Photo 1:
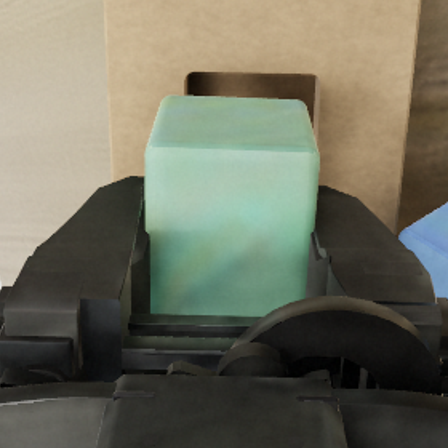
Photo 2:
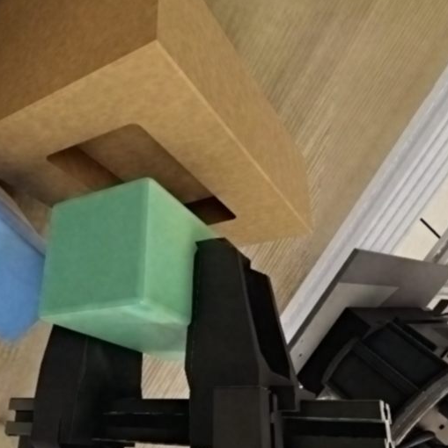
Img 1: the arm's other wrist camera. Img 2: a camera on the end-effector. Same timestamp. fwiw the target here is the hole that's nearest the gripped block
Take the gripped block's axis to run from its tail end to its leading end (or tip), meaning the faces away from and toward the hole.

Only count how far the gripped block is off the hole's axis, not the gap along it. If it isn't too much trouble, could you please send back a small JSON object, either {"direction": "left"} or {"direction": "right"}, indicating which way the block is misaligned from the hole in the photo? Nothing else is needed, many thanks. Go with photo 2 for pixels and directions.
{"direction": "right"}
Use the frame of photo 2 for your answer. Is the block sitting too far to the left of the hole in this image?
No
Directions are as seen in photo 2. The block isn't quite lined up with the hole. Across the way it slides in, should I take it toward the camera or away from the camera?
away
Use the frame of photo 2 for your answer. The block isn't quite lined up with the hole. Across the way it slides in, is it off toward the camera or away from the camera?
toward
